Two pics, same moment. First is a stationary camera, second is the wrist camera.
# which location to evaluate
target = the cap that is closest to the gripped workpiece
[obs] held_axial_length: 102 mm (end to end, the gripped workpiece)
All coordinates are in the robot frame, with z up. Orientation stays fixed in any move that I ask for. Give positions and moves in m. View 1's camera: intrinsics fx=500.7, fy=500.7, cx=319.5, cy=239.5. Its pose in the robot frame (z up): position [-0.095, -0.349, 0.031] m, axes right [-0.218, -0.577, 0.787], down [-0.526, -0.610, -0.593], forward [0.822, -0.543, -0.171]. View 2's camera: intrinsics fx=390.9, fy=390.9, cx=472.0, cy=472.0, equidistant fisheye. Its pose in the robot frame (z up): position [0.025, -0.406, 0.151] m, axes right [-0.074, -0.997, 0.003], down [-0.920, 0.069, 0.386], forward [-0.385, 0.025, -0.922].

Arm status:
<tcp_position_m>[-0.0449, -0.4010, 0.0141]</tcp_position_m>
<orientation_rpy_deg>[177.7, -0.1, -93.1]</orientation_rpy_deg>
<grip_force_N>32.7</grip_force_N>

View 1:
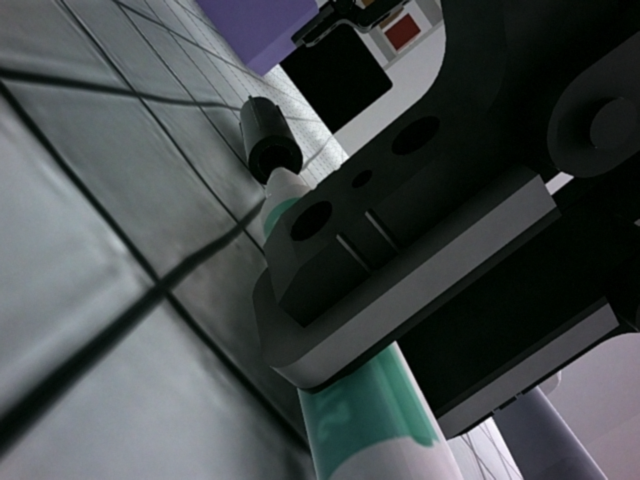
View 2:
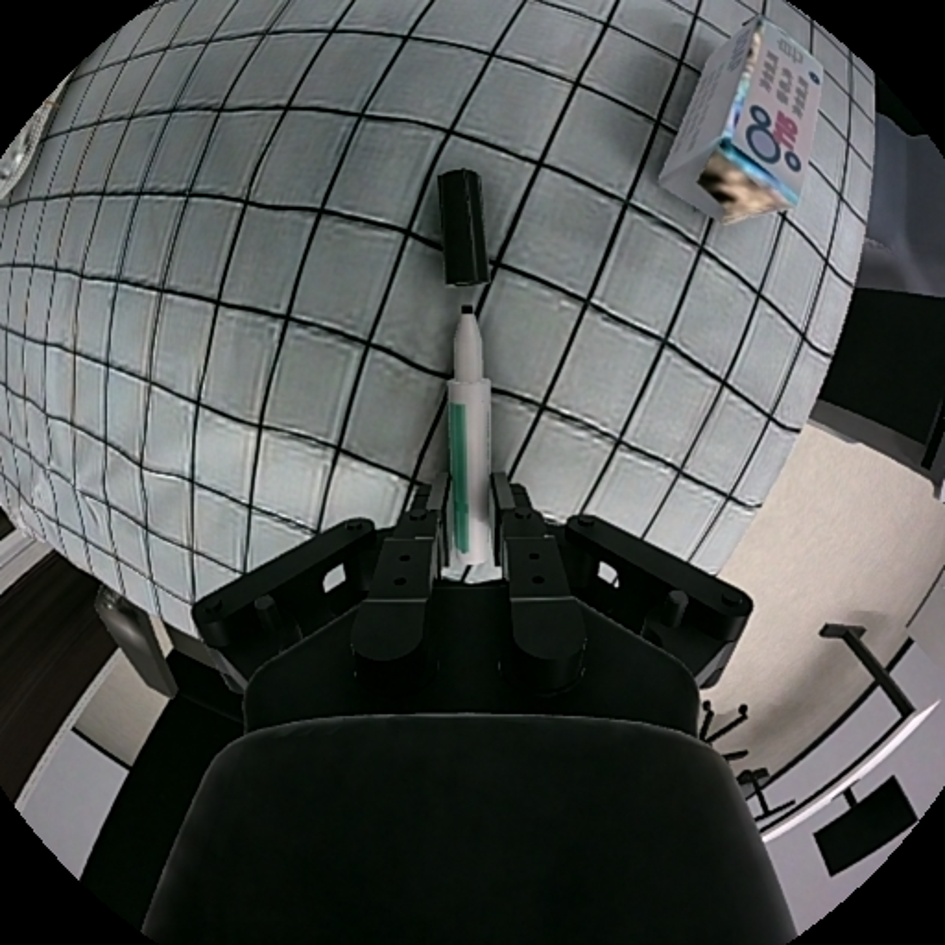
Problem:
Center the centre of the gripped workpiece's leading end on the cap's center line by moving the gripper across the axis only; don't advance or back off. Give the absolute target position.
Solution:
[-0.0449, -0.4018, 0.0142]
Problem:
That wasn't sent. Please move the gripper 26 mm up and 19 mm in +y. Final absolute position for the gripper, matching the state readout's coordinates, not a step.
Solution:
[-0.0449, -0.3820, 0.0401]
